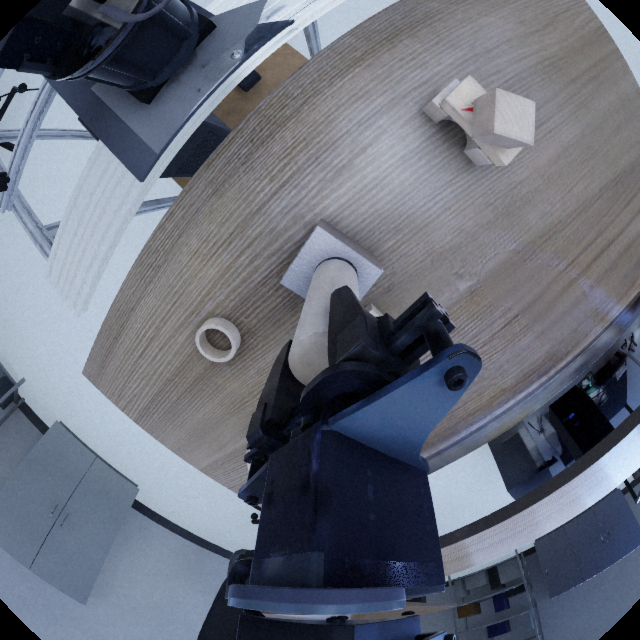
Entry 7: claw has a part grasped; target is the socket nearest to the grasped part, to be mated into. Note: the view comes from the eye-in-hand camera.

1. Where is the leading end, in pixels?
(335, 280)

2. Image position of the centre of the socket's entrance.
(335, 278)

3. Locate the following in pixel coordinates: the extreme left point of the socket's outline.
(312, 277)

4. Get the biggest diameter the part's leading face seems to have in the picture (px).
45 px

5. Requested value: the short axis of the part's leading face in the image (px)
42 px

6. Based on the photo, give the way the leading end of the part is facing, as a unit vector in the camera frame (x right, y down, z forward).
[0.09, -0.48, 0.87]

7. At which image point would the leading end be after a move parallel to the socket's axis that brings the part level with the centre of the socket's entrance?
(335, 279)

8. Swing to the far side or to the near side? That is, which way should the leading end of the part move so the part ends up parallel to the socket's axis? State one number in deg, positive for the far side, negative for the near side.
+3

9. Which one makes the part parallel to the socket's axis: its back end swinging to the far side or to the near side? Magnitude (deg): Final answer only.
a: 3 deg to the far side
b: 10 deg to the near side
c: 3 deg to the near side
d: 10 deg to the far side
c
